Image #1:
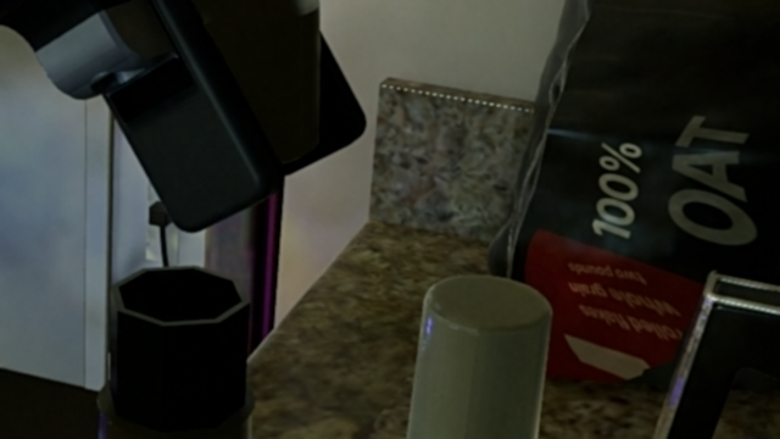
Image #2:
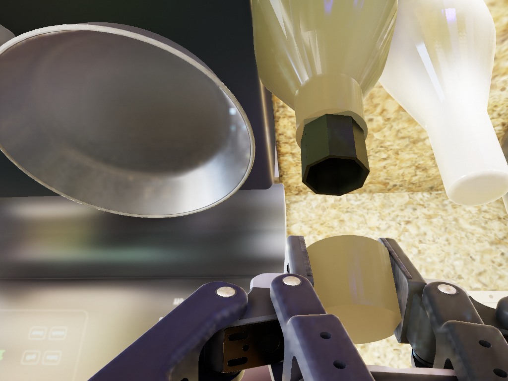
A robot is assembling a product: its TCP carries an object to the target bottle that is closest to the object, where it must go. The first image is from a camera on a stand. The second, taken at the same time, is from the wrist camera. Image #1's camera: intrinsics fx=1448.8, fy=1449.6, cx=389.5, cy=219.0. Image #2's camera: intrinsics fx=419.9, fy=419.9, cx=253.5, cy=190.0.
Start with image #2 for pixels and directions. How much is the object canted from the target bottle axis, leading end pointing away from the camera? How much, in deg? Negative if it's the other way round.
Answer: 4
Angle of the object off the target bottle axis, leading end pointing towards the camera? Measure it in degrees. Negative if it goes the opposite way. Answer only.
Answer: -4
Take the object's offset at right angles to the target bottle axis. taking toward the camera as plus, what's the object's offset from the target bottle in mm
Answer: -8.5 mm
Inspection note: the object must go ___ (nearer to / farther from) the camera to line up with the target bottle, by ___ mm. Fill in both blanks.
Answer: Nearer to, 8.5 mm
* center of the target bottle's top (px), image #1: (179,294)
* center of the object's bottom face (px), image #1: (230,141)
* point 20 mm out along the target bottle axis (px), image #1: (182,196)
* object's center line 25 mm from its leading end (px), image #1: (227,4)
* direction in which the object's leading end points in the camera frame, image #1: [-0.02, 0.93, 0.36]
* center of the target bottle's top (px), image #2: (335,176)
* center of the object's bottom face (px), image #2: (343,258)
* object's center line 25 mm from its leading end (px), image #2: (351,324)
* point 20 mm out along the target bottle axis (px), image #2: (339,219)
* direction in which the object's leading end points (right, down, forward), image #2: [0.04, -0.76, 0.65]
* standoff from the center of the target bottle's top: 31.8 mm
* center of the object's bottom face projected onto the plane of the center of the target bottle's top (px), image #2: (337,189)
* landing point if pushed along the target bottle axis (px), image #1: (223,300)
